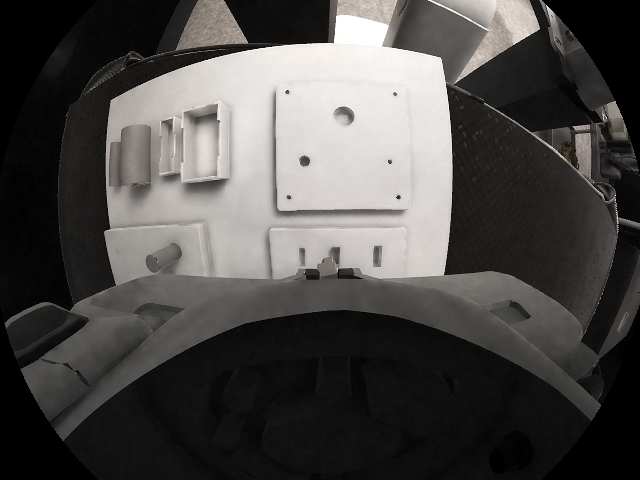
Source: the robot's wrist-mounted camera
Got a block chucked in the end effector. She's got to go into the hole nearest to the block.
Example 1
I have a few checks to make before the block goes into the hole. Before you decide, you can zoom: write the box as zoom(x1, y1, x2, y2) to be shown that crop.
zoom(270, 220, 370, 320)
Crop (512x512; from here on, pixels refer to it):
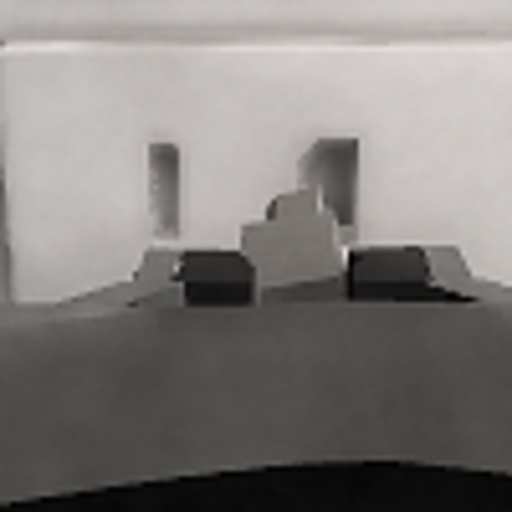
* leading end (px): (302, 240)
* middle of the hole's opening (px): (327, 193)
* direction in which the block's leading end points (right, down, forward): [0.02, -0.44, 0.90]
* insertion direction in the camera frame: [0.01, -0.23, 0.97]
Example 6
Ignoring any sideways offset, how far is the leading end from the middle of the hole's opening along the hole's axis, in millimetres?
Hard to tell from this far: roughly 22 to 42 mm. A closer look would settle it.
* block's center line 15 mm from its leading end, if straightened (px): (305, 280)
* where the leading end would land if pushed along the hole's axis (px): (297, 187)
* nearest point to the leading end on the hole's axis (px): (336, 247)
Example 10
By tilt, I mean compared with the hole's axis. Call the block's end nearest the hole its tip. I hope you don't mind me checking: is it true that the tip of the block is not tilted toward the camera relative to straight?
No
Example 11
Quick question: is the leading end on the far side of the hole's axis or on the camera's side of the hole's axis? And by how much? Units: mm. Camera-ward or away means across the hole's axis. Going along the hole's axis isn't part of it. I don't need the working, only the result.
camera's side, 2 mm
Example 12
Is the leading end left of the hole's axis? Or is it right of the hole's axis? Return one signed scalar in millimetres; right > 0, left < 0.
-5
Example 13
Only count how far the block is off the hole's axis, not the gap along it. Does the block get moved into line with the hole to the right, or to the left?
right
